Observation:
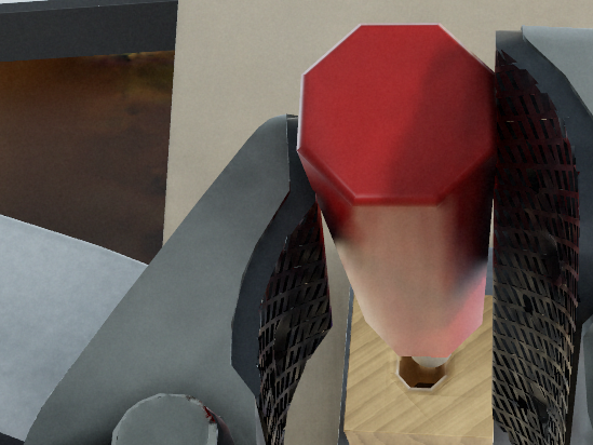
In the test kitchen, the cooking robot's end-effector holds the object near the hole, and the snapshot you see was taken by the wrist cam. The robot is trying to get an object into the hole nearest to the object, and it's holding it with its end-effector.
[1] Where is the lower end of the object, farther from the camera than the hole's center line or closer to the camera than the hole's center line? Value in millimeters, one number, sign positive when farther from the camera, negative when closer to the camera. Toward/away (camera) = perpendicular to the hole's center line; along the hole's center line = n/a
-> -3
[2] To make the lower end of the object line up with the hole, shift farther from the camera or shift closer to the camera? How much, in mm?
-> farther, 3 mm
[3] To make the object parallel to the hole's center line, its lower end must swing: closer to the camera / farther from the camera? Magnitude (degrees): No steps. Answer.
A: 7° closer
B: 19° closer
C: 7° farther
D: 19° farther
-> A
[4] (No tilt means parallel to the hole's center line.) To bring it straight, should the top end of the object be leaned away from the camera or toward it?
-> Lean it 7 degrees away from the camera.
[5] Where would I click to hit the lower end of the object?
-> (430, 345)
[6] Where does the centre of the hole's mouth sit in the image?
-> (421, 361)
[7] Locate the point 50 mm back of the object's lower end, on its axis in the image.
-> (422, 285)
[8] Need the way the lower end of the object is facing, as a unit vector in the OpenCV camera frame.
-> [0.09, 0.35, 0.93]
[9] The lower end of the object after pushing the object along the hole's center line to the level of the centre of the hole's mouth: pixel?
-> (433, 372)
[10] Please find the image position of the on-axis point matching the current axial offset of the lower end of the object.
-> (417, 333)
